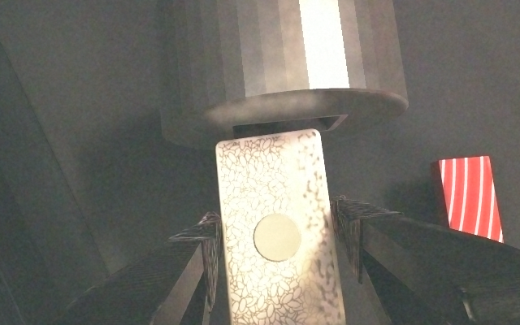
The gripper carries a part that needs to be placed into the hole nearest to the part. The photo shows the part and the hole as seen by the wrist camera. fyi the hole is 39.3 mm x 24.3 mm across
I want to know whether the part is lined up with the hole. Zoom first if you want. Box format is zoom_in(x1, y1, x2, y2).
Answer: zoom_in(80, 25, 380, 325)
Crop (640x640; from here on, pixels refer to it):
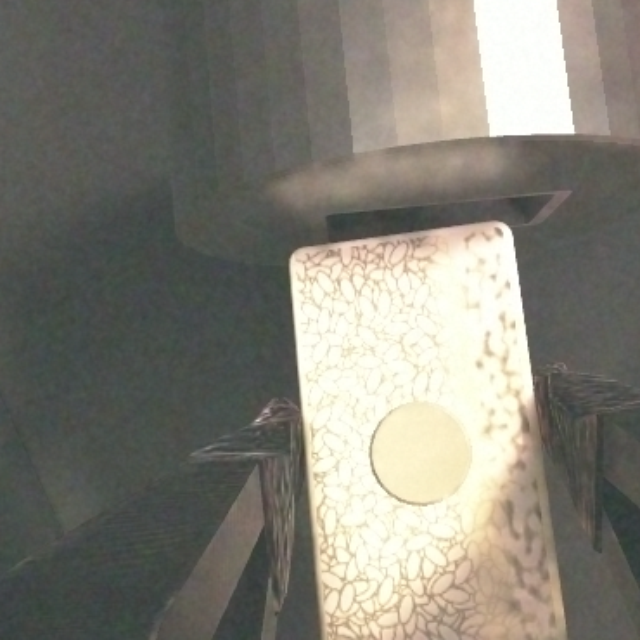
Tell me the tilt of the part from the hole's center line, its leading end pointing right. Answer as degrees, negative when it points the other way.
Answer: -0.4
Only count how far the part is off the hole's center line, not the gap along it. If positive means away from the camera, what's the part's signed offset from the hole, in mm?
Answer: -6 mm
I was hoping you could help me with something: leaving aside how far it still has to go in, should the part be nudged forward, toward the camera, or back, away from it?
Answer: back
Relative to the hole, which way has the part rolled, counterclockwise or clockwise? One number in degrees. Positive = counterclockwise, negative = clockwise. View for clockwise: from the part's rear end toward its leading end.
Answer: 9.4
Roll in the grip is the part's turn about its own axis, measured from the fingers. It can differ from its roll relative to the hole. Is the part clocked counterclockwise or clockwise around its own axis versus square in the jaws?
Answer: counterclockwise
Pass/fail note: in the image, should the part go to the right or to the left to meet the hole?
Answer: To the right
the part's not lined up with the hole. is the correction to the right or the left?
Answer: to the right
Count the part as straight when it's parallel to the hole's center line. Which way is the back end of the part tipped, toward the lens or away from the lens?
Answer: Toward the lens
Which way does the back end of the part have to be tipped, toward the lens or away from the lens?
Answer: Away from the lens
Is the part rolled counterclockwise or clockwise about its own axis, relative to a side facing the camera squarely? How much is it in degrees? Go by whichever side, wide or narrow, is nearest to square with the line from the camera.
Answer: counterclockwise, 4.9 degrees
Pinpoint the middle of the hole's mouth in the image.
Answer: (434, 219)
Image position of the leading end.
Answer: (403, 248)
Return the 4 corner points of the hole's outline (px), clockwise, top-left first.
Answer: (324, 215), (556, 193), (528, 223), (328, 242)
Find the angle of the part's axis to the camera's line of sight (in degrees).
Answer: 74.8 degrees
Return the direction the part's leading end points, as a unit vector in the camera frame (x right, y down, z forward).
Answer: [-0.10, -0.97, 0.22]
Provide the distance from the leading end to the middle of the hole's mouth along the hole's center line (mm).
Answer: 6 mm
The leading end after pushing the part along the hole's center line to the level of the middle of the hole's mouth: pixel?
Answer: (400, 217)
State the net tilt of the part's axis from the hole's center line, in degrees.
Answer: 5.0 degrees
